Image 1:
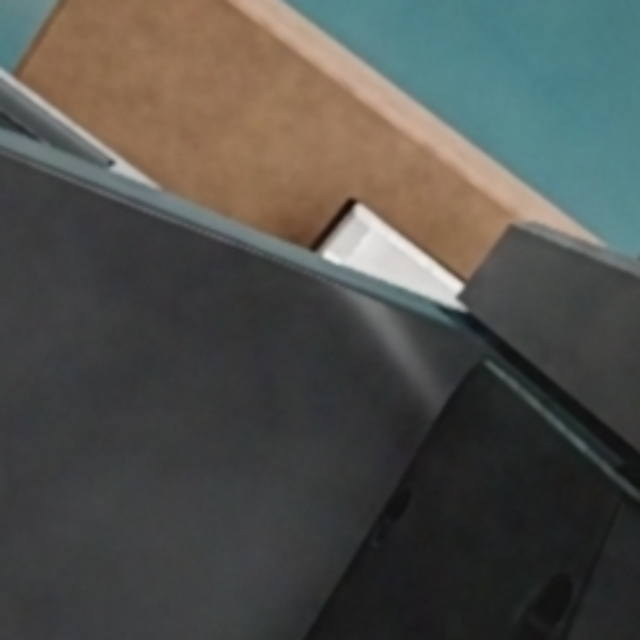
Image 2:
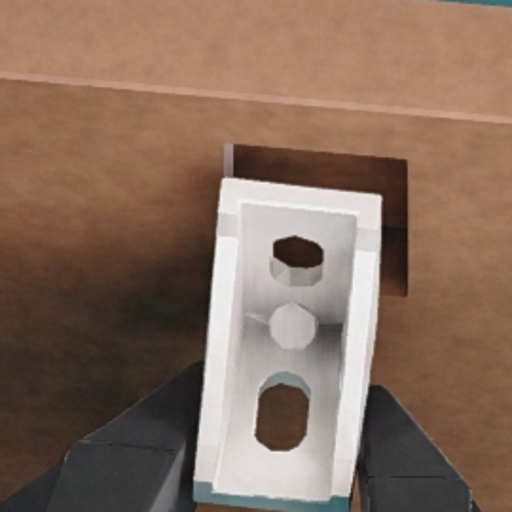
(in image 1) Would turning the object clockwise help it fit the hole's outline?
No.
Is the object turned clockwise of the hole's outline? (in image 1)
Yes.
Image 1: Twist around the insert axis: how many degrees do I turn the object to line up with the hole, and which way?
2°, counterclockwise
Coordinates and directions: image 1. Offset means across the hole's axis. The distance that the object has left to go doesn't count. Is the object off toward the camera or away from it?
toward
